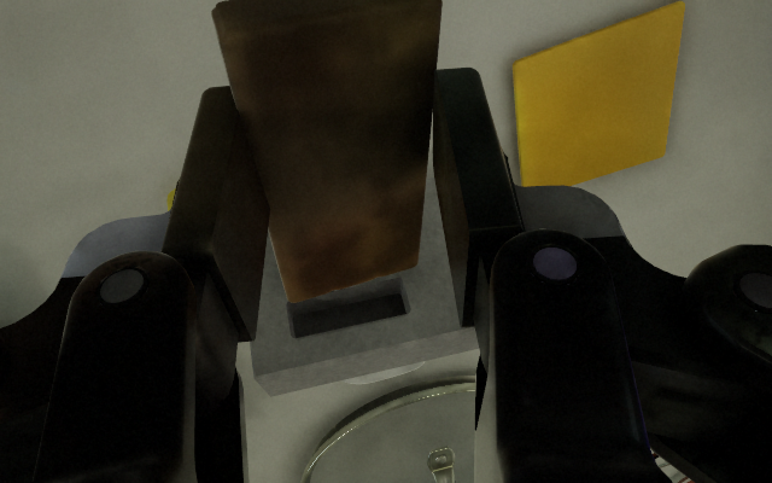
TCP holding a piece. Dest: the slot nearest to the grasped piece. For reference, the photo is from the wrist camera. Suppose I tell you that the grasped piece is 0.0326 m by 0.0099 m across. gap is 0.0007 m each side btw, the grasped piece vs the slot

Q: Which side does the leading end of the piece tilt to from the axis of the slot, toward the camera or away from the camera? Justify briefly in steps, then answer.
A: Leading end at (350, 270)
50 mm back along its center line: (335, 100)
If it were straight, that would be at (333, 140)
The difference has a component of 42.3 px away from the camera
At about 4.75 px/mm, that's 42.3 / 4.75 = 8.9 mm
Its rear end leans asin(8.9 / 50) = 10° that way, so its leading end points toward the camera
So: toward
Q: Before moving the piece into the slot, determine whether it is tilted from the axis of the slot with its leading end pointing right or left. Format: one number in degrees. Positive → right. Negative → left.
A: -2
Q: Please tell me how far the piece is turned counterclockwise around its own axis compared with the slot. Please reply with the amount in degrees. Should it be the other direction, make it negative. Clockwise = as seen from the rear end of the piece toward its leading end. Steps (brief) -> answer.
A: Across its leading end, its midline runs from (284, 290) to (412, 252)
Matched to the slot, that would run from (283, 283) to (414, 258)
So it's rolled about 7° counterclockwise
So: 7
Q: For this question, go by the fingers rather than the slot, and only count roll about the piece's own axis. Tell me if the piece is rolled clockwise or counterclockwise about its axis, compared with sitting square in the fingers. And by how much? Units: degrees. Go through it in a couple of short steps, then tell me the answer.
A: Across its leading end, its midline runs from (284, 290) to (412, 252)
Square in the fingers, that would run from (282, 273) to (416, 267)
So it's rolled about 17° counterclockwise
So: 17° counterclockwise
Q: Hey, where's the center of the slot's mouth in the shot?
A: (348, 307)
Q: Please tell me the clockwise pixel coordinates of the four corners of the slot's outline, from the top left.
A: (285, 301), (402, 276), (411, 312), (291, 339)
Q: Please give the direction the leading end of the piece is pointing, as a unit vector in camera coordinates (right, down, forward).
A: [-0.01, 0.62, 0.79]
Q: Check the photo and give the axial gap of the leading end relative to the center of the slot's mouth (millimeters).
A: 23.1
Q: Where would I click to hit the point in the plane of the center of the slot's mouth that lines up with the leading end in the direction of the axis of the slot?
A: (354, 305)
